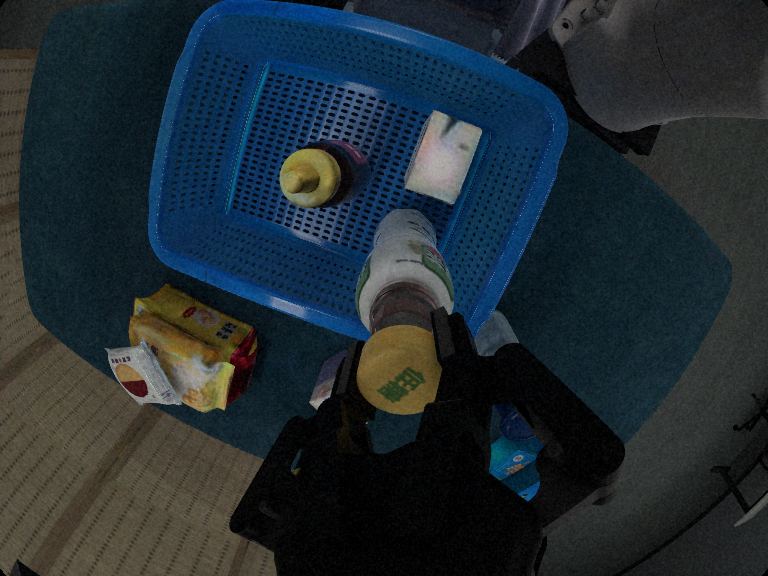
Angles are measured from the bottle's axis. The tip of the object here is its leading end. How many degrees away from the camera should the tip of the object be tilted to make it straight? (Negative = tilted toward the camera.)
2.6°

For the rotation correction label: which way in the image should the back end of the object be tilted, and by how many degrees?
Right, 2.1°

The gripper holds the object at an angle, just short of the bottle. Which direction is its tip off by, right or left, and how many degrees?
Right, 2.1 degrees
